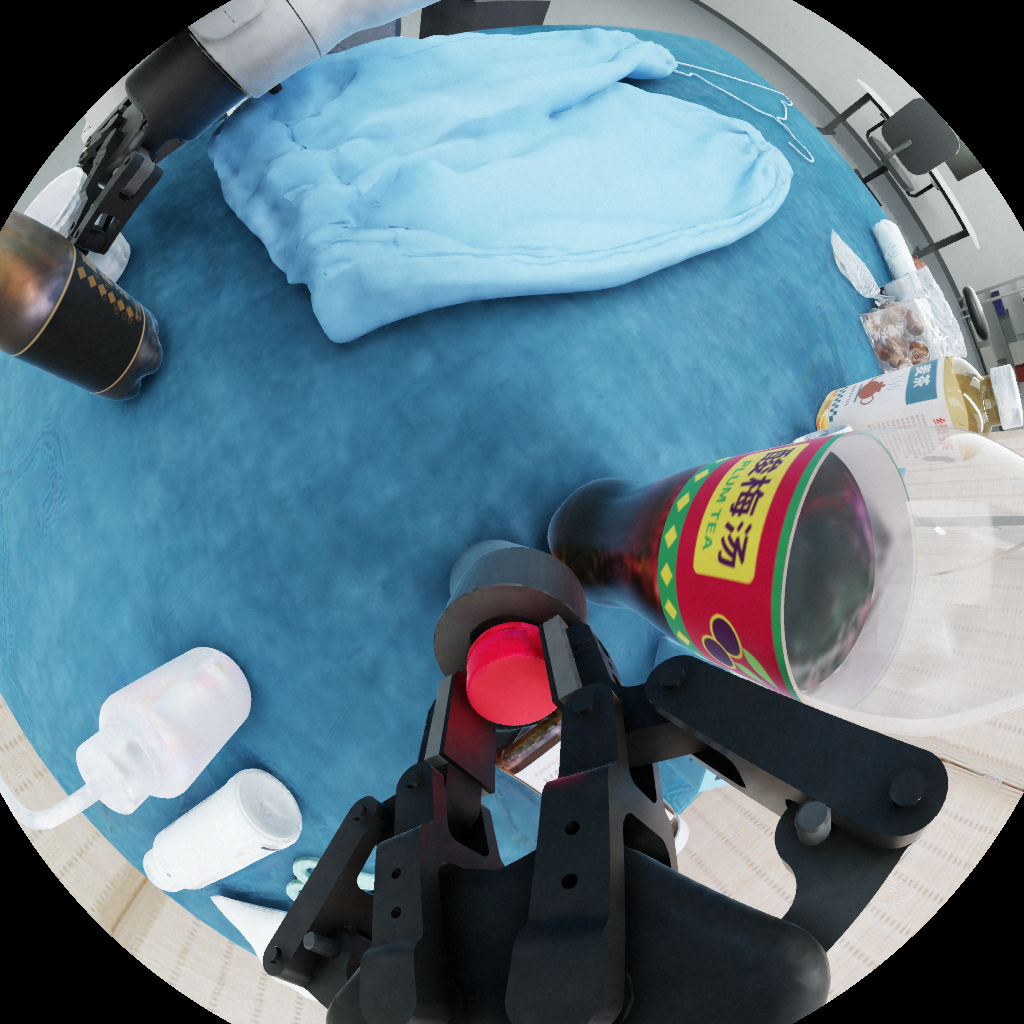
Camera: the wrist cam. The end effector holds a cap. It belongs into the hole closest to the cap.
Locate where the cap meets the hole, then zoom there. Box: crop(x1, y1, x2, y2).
crop(410, 590, 600, 780)
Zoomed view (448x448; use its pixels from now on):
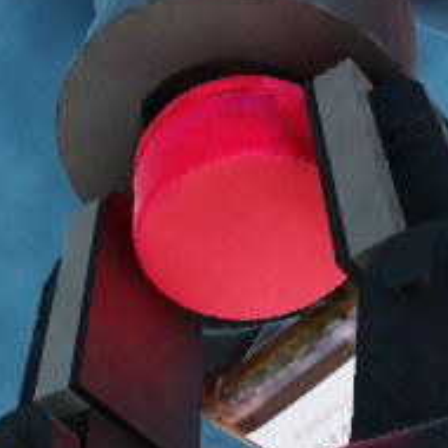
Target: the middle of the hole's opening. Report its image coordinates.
(238, 154)
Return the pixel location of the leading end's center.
(247, 168)
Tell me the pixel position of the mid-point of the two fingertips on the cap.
(250, 211)
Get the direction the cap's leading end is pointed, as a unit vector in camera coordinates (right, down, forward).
[-0.05, -0.27, 0.96]
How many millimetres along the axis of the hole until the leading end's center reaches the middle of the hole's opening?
3.2 mm
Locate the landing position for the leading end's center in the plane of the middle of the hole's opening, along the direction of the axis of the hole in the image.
(249, 155)
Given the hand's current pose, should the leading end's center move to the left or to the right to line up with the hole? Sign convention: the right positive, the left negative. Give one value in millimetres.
-1.5
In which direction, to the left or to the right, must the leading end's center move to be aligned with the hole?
left
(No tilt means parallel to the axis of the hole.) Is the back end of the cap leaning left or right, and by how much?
Right, 9°
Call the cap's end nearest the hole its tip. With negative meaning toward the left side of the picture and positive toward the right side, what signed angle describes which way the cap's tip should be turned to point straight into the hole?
+9°
